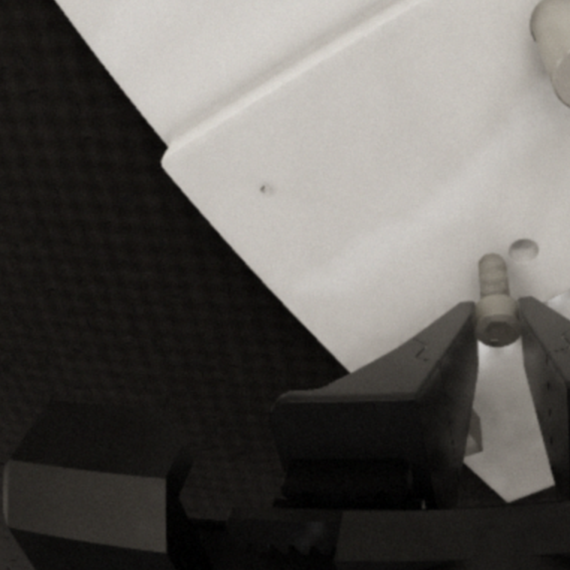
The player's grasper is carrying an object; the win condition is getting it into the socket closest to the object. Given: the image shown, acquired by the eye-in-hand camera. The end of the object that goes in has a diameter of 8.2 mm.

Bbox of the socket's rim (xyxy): [508, 239, 538, 262]
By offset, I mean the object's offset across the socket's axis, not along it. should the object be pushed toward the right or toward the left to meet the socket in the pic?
toward the right
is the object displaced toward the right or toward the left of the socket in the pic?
toward the left
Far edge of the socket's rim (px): (525, 262)
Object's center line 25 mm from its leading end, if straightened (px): (499, 321)
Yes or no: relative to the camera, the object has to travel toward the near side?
No
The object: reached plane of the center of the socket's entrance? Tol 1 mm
No
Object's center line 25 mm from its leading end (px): (497, 322)
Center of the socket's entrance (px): (523, 251)
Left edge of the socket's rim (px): (508, 253)
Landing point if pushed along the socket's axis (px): (490, 249)
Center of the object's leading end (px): (492, 264)
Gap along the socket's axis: 0.72 cm
